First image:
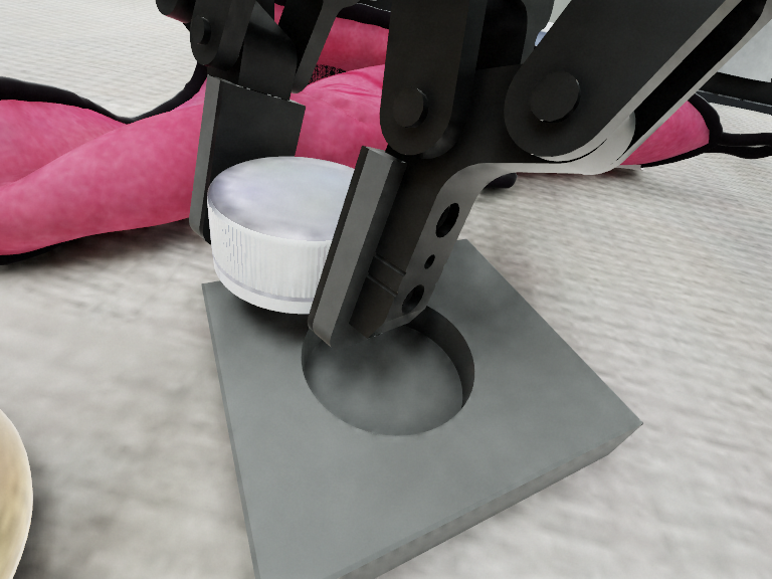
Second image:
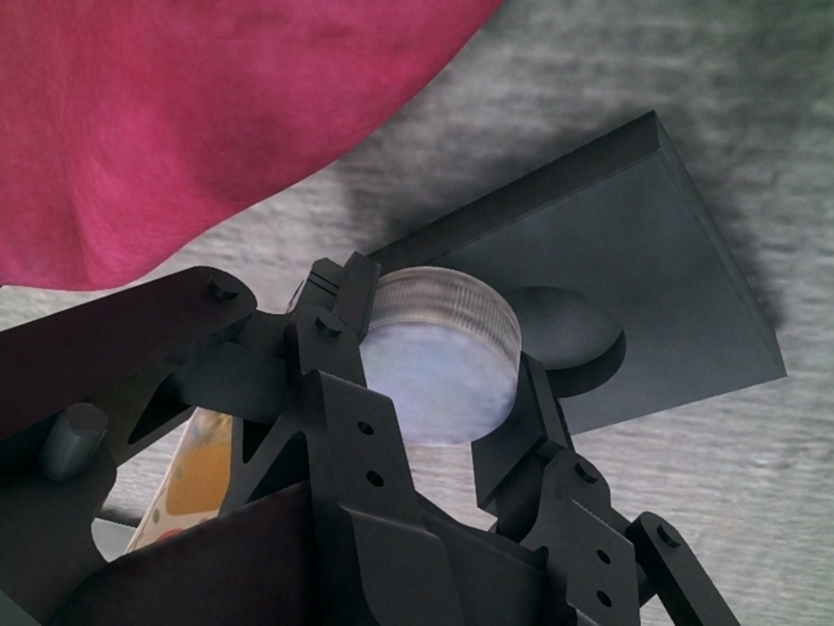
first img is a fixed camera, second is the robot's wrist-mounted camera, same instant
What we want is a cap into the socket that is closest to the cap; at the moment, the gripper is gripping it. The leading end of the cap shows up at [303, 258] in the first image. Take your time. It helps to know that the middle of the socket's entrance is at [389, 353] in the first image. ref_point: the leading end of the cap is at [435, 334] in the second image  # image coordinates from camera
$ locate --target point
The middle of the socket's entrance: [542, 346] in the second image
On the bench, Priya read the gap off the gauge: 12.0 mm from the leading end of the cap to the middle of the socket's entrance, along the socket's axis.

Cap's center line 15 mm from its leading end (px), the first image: [305, 202]
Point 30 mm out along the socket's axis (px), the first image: [412, 252]
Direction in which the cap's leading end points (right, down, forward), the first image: [-0.16, 0.77, 0.62]
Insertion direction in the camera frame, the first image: [-0.14, 0.73, 0.66]
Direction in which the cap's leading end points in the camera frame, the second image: [0.15, -0.64, 0.75]
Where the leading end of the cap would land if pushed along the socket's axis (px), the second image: [442, 300]
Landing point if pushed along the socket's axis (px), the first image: [303, 294]
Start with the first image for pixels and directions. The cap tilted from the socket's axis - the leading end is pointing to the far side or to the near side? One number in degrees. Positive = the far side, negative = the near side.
-3
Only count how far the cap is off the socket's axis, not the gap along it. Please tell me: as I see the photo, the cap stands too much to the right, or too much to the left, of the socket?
Too much to the left
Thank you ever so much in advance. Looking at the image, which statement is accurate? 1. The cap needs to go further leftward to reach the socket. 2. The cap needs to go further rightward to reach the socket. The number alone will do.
2
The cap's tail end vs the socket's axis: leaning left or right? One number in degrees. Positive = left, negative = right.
-2
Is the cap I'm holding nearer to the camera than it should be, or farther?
It's farther than it should be.
